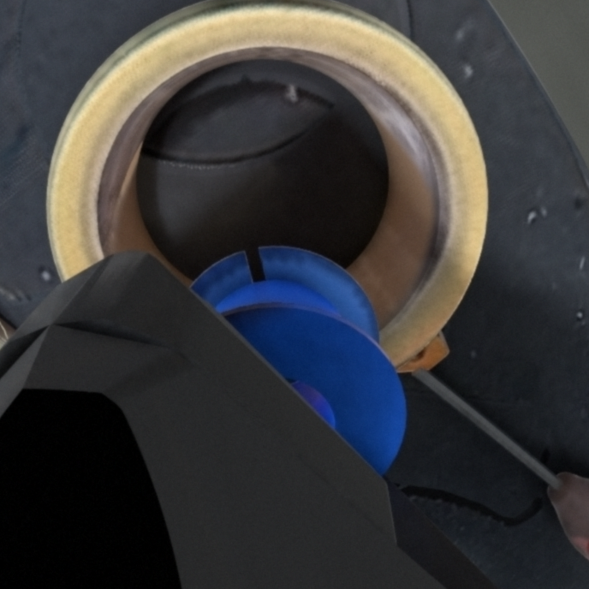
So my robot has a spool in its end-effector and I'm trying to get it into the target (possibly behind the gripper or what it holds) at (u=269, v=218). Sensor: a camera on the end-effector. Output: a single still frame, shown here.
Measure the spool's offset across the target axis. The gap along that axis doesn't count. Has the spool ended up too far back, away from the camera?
Yes
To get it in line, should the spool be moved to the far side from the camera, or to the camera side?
To the camera side, 30 mm.
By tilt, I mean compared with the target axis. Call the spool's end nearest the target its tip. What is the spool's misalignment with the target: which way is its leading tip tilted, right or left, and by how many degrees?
Right, 3 degrees
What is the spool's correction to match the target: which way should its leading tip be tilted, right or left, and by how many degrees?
Left, 3 degrees
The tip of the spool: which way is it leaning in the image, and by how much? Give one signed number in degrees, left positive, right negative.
-3°
